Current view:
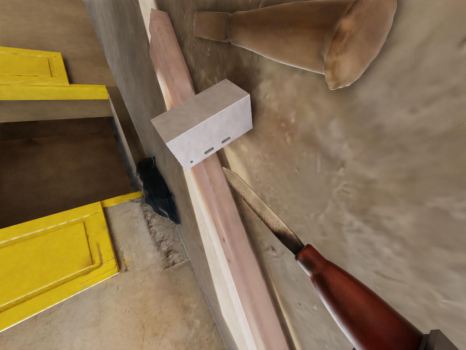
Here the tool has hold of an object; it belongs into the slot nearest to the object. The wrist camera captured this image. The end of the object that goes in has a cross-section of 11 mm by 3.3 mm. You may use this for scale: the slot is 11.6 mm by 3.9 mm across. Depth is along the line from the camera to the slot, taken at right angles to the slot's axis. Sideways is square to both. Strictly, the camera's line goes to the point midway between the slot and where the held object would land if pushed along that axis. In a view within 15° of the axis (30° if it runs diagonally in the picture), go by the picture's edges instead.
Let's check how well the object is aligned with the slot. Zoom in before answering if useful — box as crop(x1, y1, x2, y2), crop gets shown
crop(170, 130, 270, 230)
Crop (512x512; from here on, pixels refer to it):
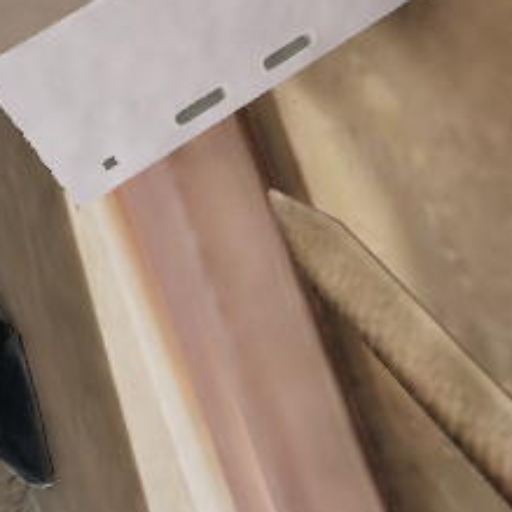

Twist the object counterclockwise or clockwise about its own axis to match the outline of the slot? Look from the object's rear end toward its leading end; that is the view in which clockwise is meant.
Clockwise

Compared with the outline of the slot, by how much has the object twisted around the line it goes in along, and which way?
Anticlockwise, 11°.

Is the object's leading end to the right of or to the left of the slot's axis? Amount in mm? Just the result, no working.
0 mm

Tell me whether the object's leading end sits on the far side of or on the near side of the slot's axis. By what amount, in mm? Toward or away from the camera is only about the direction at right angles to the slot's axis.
Near side, 4 mm

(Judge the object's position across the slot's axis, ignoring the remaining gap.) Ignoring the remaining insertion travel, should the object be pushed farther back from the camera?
Yes.

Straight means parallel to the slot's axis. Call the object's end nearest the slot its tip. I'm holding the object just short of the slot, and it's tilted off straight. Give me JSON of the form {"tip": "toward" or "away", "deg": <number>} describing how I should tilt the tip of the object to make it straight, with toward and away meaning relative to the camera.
{"tip": "away", "deg": 3}

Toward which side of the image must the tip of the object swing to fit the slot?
Right

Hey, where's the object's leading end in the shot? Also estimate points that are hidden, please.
(271, 192)

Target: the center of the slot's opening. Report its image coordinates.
(200, 106)

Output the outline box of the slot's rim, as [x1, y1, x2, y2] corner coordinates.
[175, 87, 226, 125]

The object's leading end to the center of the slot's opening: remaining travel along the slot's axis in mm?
30 mm

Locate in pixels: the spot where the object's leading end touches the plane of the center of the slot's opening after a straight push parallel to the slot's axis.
(189, 96)
